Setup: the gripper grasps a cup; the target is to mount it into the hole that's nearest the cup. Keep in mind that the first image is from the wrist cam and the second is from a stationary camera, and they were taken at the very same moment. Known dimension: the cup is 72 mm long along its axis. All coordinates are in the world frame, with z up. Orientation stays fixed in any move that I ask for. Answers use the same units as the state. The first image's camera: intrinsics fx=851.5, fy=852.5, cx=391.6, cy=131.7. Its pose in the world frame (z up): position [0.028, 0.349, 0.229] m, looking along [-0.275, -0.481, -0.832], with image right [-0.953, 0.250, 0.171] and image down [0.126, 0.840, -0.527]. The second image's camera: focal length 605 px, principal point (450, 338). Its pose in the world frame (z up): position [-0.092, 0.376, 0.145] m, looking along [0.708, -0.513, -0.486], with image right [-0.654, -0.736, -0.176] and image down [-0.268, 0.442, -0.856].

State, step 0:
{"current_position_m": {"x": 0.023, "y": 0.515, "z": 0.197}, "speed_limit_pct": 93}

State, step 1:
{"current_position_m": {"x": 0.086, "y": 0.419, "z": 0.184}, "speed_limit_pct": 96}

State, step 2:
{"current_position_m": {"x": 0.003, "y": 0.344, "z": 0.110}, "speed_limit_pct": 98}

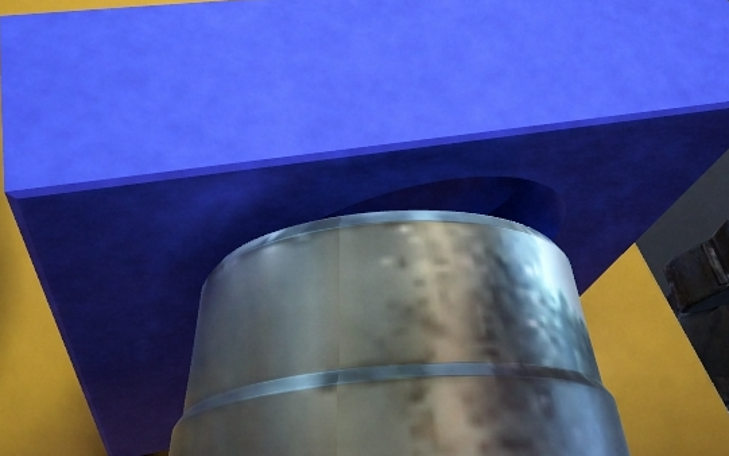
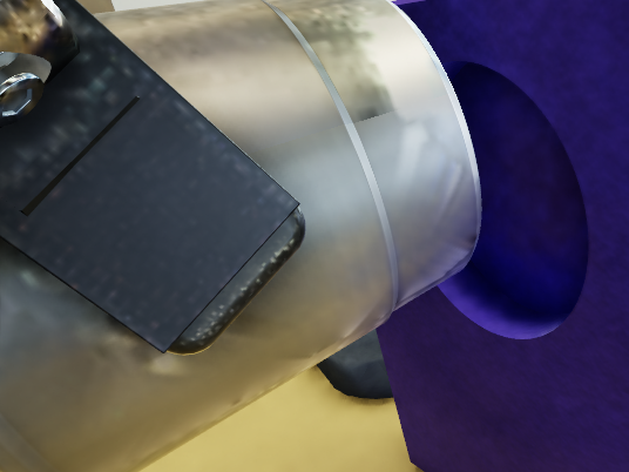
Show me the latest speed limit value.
98%

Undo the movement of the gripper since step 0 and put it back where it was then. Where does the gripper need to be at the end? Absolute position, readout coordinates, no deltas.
{"x": 0.023, "y": 0.515, "z": 0.197}

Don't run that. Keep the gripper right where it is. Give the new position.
{"x": 0.003, "y": 0.344, "z": 0.110}
